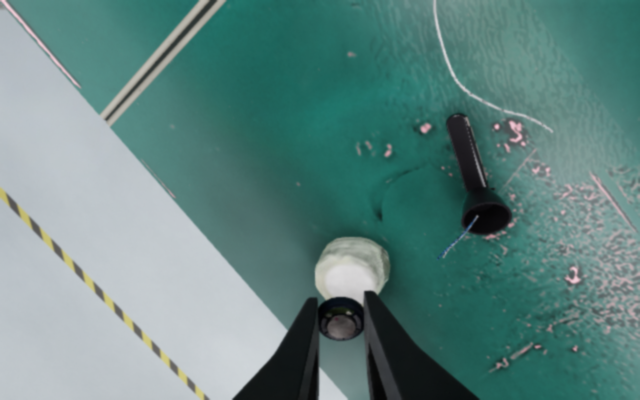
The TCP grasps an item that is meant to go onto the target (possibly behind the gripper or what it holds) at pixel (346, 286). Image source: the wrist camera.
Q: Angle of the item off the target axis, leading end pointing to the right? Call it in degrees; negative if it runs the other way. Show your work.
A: Leading end at (340, 316)
10 mm back along its center line: (341, 340)
If it were straight, that would be at (333, 340)
The difference has a component of 7.9 px to the right
At about 3.44 px/mm, that's 7.9 / 3.44 = 2.3 mm
Its tail end leans asin(2.3 / 10) = 13° that way, so its leading end points to the left
Final answer: -13
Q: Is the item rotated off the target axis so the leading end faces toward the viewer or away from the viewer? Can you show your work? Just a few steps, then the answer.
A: Leading end at (340, 316)
10 mm back along its center line: (341, 340)
If it were straight, that would be at (333, 340)
The difference has a component of 1.2 px toward the viewer
At about 2.39 px/mm, that's 1.2 / 2.39 = 0.5 mm
Its tail end leans asin(0.5 / 10) = 3° that way, so its leading end points away from the viewer
Final answer: Away
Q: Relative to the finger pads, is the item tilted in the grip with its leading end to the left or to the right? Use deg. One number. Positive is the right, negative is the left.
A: 0
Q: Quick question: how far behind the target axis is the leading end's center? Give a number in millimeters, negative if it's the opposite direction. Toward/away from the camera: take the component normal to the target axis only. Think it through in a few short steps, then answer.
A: Leading end at (340, 316), target at (346, 286)
Gap along the axis ≈ 12.4 mm
Pushed straight on, it lands at (347, 290)
Its miss has a component of 3.7 px away from the viewer
Scale that way ≈ 2.23 px/mm
Offset = 3.7 / 2.23 = 1.7 mm
Final answer: 1.7
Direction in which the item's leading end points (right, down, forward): [0.02, -0.44, 0.90]
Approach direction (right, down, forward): [0.25, -0.43, 0.87]
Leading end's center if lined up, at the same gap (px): (339, 311)
